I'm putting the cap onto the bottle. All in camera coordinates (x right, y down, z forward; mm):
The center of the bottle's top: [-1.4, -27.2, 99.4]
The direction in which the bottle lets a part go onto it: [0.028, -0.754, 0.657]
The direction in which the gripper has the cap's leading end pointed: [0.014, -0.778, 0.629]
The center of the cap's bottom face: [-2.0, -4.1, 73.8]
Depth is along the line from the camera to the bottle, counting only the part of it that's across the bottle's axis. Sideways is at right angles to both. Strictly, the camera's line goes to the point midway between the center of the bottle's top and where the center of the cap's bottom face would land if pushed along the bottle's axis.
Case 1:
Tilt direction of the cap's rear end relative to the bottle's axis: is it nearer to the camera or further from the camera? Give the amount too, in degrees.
2 degrees further
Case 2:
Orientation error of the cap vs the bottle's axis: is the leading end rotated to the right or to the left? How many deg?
1 degree left
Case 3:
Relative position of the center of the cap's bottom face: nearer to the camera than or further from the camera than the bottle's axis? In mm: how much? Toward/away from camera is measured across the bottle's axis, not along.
4.1 mm nearer
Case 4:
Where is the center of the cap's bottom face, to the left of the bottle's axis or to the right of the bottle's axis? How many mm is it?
0.1 mm right
